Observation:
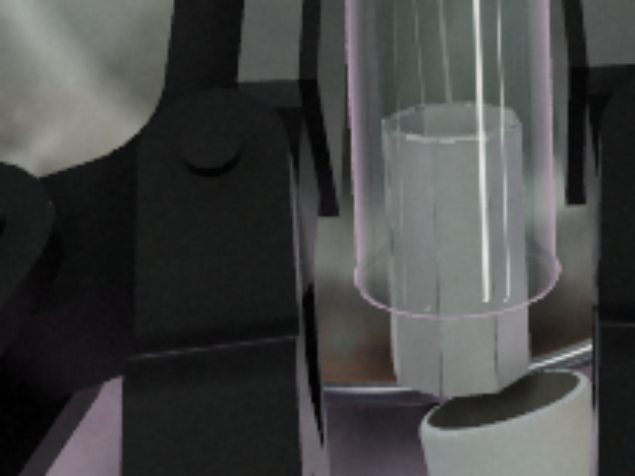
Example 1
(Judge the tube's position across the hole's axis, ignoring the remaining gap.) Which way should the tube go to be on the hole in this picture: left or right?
right

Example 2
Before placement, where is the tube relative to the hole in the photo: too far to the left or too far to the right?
It's too far to the left.

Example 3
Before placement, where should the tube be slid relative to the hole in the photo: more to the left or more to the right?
It should be slid more to the right.

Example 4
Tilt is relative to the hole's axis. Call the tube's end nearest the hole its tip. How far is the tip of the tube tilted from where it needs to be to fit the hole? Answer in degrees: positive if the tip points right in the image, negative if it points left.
-12°

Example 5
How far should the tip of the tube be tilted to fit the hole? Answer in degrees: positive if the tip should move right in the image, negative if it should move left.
+12°

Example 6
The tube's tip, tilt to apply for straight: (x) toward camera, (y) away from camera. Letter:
x

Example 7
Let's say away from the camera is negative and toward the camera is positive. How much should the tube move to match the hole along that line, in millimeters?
+2.6 mm

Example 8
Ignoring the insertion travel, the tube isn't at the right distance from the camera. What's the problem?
It's too far from the camera.
